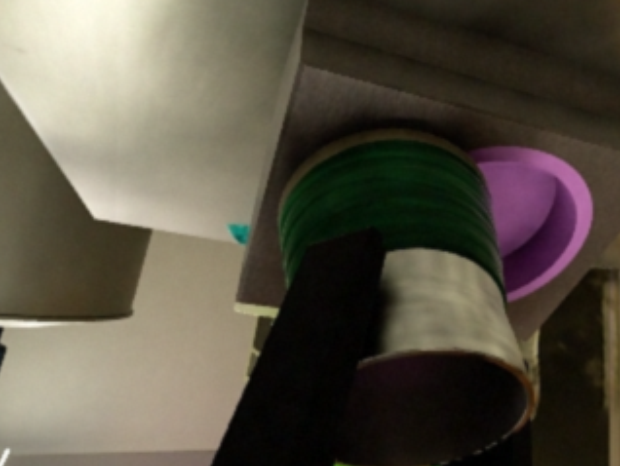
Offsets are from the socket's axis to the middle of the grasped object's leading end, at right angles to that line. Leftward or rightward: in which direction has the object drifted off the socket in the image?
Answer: Leftward

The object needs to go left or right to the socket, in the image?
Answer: Right

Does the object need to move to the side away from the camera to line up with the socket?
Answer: Yes

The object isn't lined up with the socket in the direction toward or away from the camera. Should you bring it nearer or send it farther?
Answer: Farther
